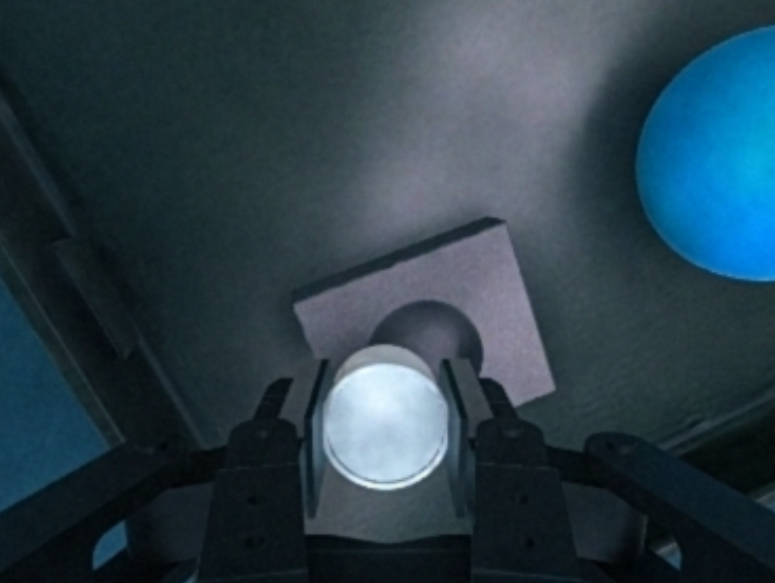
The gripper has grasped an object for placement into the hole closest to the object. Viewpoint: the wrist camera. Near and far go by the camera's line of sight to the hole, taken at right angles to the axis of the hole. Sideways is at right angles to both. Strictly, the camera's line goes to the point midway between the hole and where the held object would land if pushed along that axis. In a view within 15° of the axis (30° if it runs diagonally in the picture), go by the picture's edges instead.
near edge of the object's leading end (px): [358, 350]
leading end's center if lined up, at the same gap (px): [436, 374]
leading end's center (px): [384, 395]
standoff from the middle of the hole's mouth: 14.0 mm
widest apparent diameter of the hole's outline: 121 px
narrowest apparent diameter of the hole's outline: 112 px
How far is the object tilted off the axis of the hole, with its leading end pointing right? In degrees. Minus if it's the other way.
5.8
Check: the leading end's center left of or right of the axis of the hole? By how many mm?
left, 14.6 mm
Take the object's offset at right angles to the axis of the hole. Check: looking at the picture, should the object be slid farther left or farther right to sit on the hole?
Farther right
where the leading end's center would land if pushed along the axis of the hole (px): [376, 378]
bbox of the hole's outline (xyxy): [365, 300, 482, 415]
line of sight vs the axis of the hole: 21.2°
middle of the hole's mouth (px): [425, 359]
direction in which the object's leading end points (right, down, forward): [-0.02, -0.18, 0.98]
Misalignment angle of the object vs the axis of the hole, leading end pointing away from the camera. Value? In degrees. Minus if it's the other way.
6.5
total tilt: 8.6°
